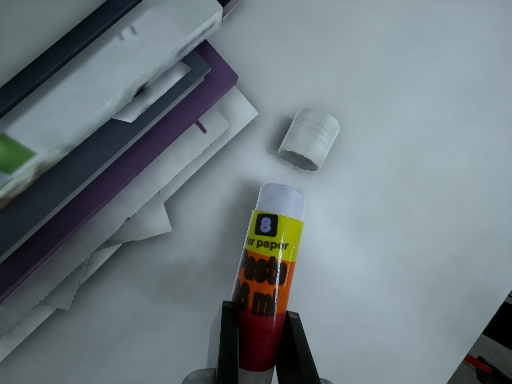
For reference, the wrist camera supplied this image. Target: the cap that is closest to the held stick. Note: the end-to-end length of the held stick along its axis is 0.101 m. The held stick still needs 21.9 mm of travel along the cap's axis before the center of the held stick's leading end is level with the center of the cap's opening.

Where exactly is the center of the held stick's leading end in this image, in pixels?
[284, 189]
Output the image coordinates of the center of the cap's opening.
[298, 161]
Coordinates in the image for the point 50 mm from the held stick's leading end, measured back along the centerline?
[263, 279]
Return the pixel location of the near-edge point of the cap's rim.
[301, 155]
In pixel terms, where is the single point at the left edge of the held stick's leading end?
[263, 184]
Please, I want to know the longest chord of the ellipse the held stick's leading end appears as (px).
43 px
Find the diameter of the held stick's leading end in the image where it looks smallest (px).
9 px
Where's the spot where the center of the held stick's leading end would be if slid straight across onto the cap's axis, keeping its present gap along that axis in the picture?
[282, 191]
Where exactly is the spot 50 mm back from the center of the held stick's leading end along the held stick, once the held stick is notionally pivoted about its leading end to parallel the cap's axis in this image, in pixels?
[244, 268]
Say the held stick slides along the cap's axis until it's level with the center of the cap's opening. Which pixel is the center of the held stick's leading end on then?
[300, 156]
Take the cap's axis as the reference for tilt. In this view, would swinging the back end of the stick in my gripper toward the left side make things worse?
No
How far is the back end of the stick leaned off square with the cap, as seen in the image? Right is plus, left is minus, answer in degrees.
13.6°
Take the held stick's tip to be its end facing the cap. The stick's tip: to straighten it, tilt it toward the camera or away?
Toward, by 5.8°.
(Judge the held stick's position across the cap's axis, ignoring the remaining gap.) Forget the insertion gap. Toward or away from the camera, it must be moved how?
Away from the camera
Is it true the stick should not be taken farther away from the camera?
No
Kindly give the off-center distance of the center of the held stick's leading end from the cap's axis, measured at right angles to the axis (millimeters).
11.6 mm
